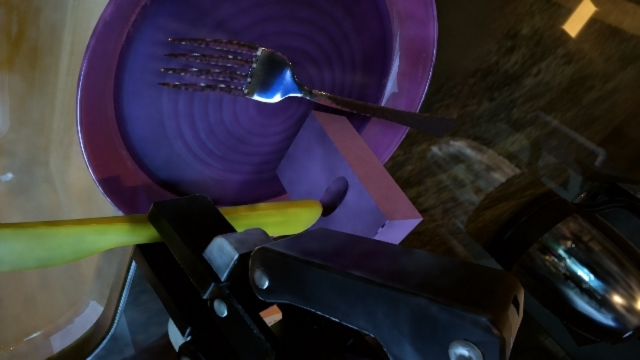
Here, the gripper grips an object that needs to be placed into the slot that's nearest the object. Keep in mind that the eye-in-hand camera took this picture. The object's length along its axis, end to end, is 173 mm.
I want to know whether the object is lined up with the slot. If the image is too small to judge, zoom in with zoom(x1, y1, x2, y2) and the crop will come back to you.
zoom(190, 120, 380, 310)
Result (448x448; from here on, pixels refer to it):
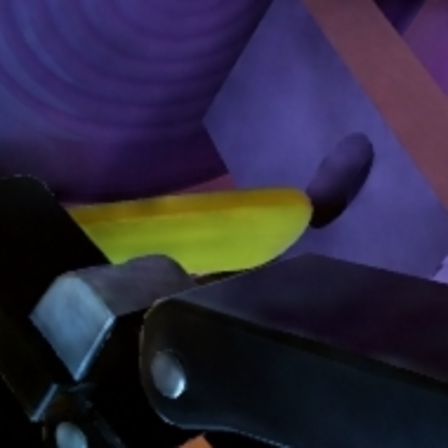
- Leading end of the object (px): (299, 226)
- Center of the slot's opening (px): (336, 181)
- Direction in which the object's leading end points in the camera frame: [0.68, 0.02, 0.73]
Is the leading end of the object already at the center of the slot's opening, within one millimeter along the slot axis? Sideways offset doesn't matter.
No
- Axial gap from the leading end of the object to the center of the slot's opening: 10 mm
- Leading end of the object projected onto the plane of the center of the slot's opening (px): (332, 224)
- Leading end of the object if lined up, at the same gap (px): (303, 181)
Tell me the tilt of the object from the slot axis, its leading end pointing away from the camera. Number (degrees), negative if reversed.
5.6
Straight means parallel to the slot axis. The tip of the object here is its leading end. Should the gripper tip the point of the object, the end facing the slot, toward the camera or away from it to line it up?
Toward the camera
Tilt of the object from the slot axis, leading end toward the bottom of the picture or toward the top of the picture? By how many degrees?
0.6 degrees up
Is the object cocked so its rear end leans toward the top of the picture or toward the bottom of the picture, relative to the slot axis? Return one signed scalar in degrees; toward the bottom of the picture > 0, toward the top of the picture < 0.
0.6
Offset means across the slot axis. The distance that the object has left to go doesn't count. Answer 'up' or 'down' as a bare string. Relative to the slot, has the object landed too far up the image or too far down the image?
down
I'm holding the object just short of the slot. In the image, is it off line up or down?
down
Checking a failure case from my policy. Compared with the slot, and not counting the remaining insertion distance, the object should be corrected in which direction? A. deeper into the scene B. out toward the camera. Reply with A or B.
B
